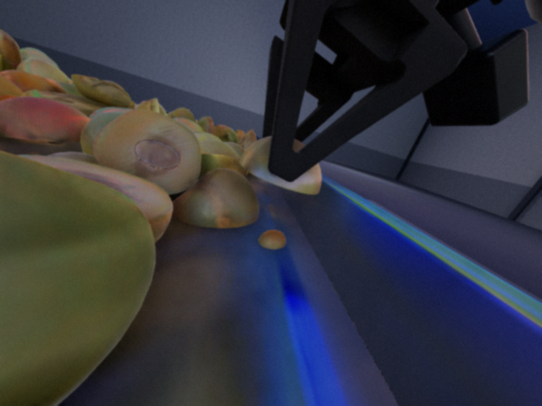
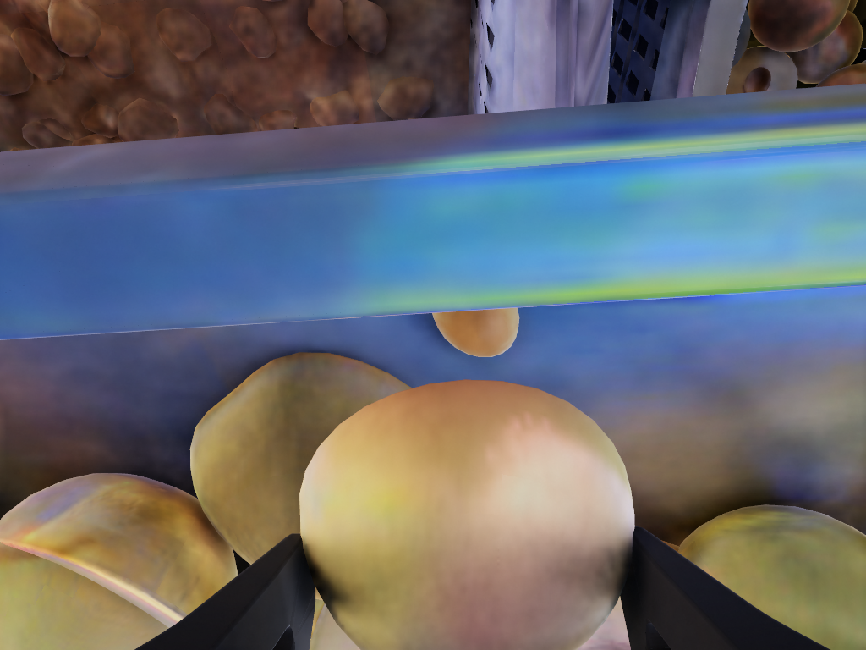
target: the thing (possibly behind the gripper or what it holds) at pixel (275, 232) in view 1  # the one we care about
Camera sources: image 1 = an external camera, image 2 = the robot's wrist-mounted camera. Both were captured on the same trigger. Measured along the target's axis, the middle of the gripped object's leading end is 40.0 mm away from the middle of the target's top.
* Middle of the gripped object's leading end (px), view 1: (279, 176)
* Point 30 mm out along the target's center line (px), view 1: (287, 195)
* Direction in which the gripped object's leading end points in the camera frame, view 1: [-0.34, 0.88, 0.33]
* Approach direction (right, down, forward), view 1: [-0.26, 0.90, 0.35]
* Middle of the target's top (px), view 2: (476, 333)
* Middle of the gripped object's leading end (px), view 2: (466, 512)
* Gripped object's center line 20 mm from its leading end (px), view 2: (471, 617)
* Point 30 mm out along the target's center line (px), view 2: (486, 434)
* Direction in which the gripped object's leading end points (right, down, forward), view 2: [0.01, -0.51, 0.86]
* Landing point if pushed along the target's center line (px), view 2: (458, 364)
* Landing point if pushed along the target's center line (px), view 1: (264, 227)
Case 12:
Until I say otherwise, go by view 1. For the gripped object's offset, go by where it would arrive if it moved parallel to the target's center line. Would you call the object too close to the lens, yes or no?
No
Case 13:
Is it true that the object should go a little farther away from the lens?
No
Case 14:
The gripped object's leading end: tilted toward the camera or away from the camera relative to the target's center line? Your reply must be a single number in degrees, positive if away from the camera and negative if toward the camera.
-1
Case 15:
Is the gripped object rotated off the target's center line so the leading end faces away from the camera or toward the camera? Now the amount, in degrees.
Toward, 1 deg
